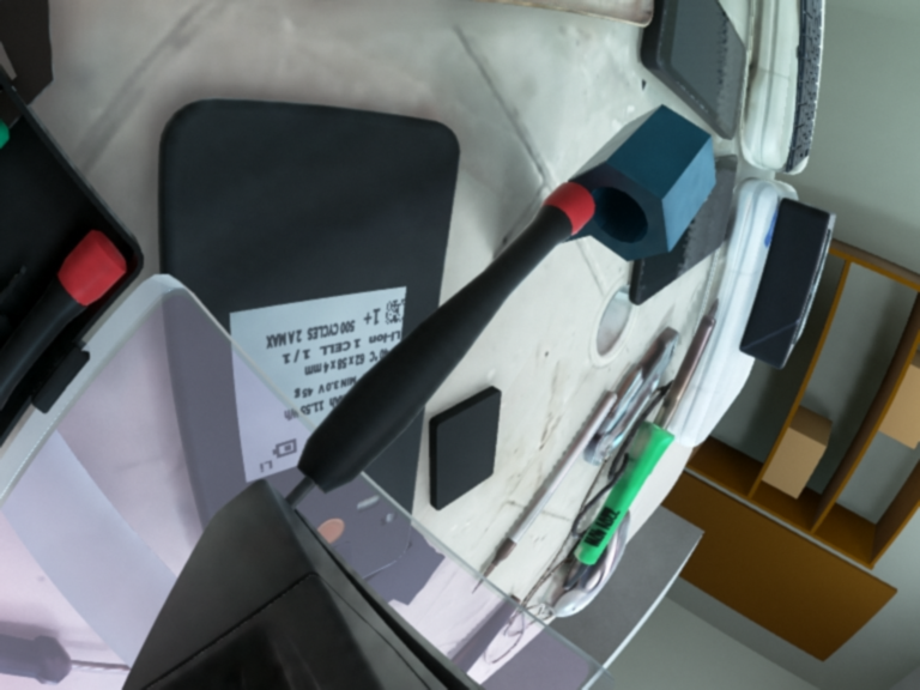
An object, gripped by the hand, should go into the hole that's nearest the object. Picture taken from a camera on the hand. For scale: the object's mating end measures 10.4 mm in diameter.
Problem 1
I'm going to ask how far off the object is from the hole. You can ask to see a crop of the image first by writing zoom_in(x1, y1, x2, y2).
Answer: zoom_in(460, 100, 680, 320)
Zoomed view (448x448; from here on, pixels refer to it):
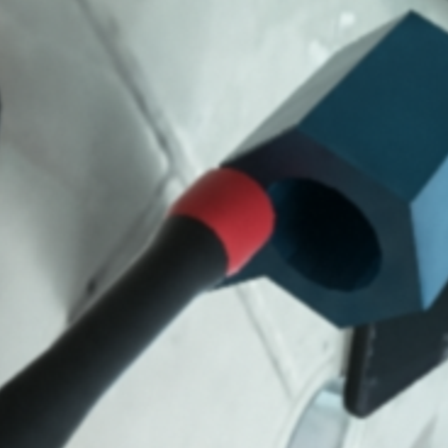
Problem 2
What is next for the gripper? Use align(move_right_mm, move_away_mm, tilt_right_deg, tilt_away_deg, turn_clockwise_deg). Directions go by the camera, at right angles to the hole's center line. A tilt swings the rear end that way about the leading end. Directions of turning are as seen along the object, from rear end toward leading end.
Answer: align(9.4, -3.7, -1, 12, 0)
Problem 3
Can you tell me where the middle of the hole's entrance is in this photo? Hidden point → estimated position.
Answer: (320, 236)
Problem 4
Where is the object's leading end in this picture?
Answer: (235, 205)
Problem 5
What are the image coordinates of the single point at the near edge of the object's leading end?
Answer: (258, 177)
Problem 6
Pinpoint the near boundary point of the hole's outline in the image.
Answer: (354, 202)
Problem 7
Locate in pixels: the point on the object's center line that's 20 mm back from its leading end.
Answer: (149, 295)
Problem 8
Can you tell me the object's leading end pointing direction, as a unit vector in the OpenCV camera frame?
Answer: [0.59, -0.65, 0.47]
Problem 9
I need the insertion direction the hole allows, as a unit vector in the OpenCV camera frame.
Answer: [0.65, -0.70, 0.28]
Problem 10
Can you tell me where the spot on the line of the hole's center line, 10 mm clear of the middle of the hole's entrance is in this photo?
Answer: (275, 288)
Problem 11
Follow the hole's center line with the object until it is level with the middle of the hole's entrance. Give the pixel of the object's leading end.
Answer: (245, 195)
